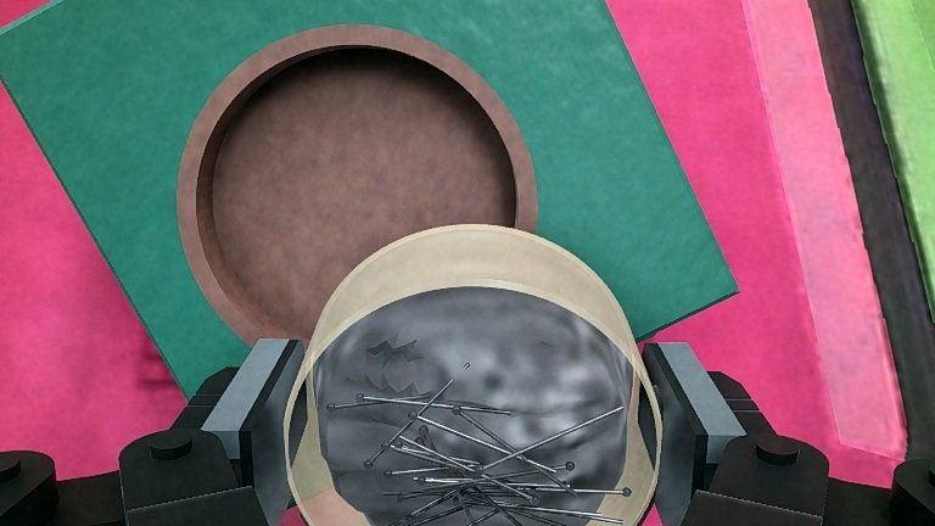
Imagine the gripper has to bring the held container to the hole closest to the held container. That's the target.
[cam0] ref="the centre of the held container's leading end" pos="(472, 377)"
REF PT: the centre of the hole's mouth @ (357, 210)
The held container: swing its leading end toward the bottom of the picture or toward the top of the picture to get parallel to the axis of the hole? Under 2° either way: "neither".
Down

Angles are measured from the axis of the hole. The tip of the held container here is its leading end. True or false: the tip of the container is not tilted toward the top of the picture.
False

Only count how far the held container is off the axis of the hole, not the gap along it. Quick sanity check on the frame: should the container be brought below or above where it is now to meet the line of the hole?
Above

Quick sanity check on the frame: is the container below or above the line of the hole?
Below
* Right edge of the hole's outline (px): (519, 210)
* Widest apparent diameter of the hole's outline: 326 px
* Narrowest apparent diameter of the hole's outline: 316 px
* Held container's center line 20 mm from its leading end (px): (472, 438)
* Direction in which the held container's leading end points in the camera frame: [0.01, -0.36, 0.93]
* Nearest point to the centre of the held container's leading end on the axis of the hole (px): (348, 218)
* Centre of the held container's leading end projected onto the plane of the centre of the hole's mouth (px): (473, 358)
